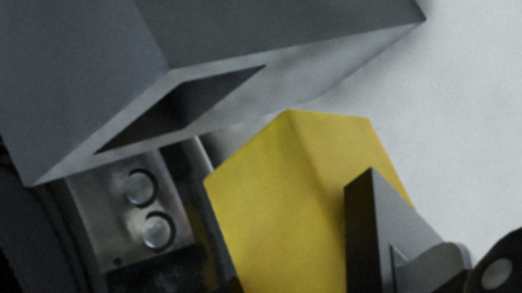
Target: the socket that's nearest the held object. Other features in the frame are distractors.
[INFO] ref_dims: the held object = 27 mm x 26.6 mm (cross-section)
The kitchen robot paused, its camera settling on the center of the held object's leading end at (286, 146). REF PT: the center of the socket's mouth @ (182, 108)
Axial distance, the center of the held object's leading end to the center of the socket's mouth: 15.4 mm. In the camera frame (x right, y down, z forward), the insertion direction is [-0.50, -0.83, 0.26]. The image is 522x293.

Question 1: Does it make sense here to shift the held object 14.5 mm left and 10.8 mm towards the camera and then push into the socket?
Not yet. Tilt the held object's back end 6 deg right and 15 deg away from the camera, pivoting on its leading end. Then make that move, and push it straight in.
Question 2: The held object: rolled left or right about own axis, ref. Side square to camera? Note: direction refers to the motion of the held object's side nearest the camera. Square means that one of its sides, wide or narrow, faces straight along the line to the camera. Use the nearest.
Left
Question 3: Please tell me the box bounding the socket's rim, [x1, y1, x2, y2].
[90, 63, 268, 155]
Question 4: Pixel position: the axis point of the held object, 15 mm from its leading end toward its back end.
(315, 211)
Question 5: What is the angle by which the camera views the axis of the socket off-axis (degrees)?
78
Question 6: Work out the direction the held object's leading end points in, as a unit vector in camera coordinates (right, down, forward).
[-0.39, -0.76, 0.52]
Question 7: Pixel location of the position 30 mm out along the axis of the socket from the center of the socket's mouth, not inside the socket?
(256, 246)
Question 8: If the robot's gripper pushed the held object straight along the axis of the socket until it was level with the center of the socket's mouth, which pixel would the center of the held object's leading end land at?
(250, 82)
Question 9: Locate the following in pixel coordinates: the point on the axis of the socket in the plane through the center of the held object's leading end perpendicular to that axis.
(219, 177)
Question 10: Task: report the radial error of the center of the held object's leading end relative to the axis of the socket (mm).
18.1
